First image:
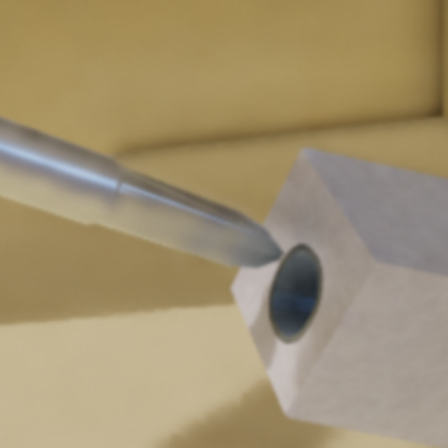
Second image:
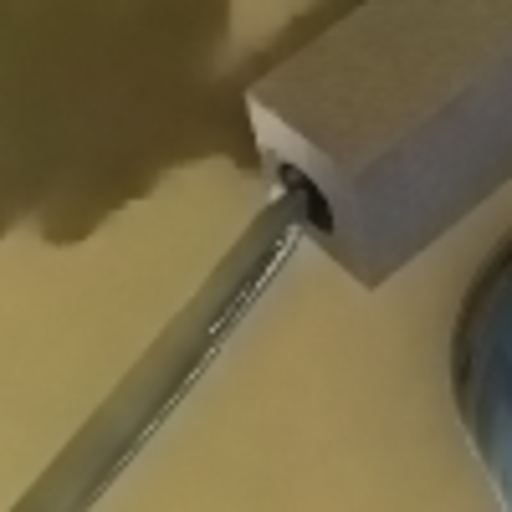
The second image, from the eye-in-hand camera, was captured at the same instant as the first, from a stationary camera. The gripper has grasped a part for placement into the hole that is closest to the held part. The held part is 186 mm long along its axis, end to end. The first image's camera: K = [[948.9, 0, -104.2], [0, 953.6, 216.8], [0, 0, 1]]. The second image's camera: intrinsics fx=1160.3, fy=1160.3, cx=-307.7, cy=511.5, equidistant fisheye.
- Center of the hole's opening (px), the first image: (294, 293)
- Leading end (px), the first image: (279, 254)
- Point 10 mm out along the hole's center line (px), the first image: (199, 273)
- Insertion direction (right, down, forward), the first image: [0.98, 0.20, 0.08]
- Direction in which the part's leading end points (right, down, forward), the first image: [0.91, 0.29, 0.29]
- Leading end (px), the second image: (305, 193)
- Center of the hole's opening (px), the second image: (306, 197)
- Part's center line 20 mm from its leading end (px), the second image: (205, 321)
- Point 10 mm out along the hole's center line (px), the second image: (245, 244)
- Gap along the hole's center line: 1.3 mm
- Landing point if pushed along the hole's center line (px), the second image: (313, 187)
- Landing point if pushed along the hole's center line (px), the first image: (292, 256)

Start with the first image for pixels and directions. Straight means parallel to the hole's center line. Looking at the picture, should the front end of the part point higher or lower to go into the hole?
higher

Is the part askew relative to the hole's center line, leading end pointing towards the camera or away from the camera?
Away

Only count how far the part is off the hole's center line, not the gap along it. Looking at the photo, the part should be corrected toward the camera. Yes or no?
Yes

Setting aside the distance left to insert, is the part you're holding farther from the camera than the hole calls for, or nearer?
Farther
